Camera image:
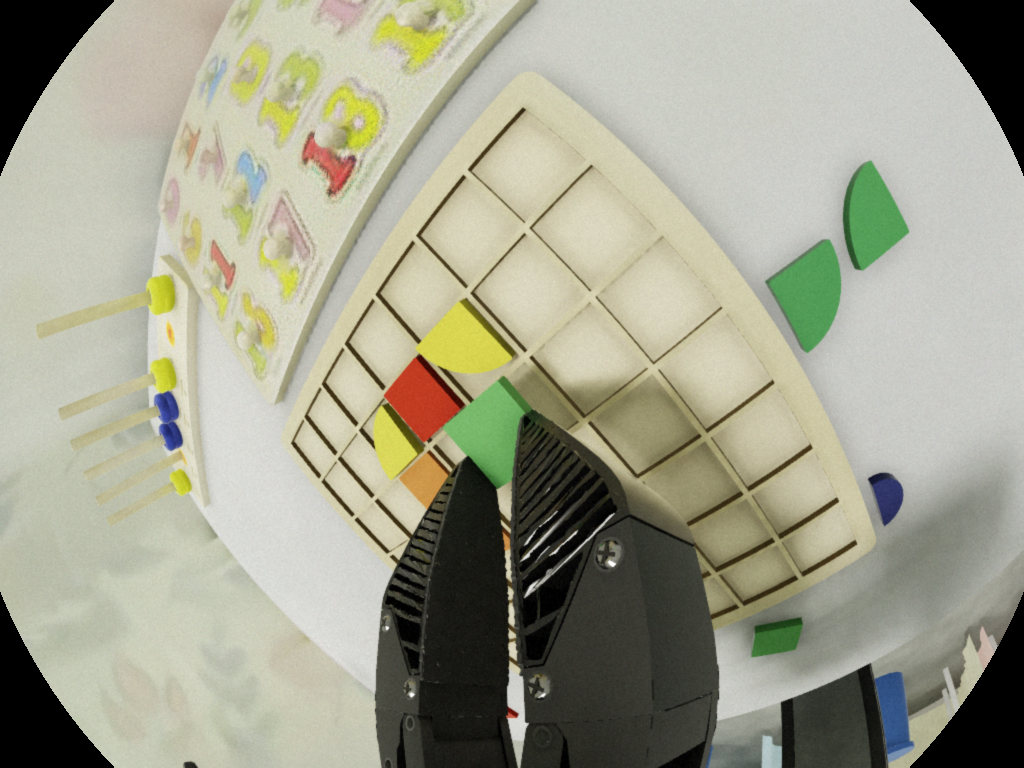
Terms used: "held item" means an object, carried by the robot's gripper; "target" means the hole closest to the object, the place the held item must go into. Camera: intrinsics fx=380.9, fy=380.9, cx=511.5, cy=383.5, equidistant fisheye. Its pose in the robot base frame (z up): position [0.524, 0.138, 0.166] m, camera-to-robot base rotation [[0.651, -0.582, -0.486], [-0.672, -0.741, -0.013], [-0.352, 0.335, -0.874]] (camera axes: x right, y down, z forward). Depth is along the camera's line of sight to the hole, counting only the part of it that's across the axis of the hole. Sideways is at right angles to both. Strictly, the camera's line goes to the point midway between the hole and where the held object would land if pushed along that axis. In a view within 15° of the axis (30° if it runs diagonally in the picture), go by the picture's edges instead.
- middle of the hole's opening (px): [524, 414]
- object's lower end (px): [502, 432]
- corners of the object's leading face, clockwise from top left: [449, 421], [503, 374], [562, 443], [502, 481]
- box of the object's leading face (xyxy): [449, 374, 562, 481]
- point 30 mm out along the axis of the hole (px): [491, 456]
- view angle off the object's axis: 35°
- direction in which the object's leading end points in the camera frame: [0.34, -0.33, 0.88]
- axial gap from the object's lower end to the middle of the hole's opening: 20.2 mm
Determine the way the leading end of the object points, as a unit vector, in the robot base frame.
[-0.01, 0.00, -1.00]
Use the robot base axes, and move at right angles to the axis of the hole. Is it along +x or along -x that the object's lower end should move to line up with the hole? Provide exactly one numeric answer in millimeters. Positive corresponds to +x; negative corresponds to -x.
-2.0
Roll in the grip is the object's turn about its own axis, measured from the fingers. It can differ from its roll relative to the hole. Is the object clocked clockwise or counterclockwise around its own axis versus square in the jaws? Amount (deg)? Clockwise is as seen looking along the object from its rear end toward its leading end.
0°
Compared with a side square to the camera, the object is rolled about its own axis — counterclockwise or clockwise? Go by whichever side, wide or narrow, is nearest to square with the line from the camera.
clockwise
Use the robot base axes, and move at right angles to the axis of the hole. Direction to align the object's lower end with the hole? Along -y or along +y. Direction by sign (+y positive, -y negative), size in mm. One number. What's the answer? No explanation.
-2.3
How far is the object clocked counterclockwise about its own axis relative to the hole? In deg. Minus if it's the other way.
-2
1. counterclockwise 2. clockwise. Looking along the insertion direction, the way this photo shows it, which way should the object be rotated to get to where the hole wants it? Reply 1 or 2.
1
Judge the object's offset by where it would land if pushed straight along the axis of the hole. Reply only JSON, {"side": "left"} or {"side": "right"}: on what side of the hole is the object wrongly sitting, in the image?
{"side": "left"}
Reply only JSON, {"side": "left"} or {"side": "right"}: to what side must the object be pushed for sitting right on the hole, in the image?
{"side": "right"}
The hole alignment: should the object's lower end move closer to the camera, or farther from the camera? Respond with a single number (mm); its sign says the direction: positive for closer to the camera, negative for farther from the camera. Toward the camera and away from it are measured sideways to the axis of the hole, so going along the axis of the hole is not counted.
-2.4
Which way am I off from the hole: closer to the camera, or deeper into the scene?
Closer to the camera.
